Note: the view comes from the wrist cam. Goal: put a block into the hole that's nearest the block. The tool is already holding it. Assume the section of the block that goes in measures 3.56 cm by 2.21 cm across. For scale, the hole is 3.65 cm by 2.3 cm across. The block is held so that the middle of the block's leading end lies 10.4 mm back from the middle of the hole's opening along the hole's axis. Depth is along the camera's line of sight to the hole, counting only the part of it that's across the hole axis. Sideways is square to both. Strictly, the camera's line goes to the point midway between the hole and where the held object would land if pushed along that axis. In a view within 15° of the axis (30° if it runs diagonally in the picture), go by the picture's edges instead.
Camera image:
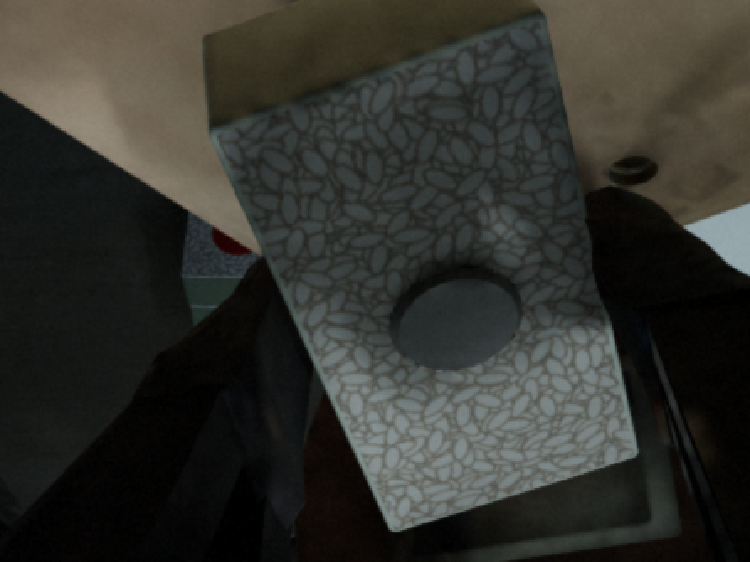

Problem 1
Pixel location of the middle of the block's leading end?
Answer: x=493, y=436

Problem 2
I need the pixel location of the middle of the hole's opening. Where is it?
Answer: x=520, y=463

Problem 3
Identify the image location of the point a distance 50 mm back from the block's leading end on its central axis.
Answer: x=404, y=167

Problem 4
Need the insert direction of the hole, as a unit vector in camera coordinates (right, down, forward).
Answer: [0.52, 0.54, 0.66]

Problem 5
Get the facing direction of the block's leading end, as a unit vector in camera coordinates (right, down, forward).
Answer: [0.31, 0.78, 0.55]

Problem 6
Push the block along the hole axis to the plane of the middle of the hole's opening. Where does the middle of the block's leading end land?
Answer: x=522, y=461

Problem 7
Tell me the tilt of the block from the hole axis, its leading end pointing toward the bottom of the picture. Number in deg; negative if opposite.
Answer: 19.2

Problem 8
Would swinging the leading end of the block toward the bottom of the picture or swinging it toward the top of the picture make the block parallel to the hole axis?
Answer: Up

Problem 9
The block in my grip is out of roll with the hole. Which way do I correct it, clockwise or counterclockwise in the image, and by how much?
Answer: Clockwise, by 16.8°.

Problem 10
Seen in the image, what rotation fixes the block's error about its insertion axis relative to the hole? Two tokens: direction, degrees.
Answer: clockwise 16.8

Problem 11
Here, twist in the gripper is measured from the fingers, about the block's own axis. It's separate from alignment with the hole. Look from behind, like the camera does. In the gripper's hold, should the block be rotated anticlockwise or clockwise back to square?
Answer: It should be rotated clockwise by 13.1 degrees.

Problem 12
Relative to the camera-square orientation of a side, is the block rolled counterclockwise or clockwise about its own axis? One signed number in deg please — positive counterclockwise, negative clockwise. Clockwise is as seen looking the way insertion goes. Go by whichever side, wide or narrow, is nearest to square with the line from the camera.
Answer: 0.6
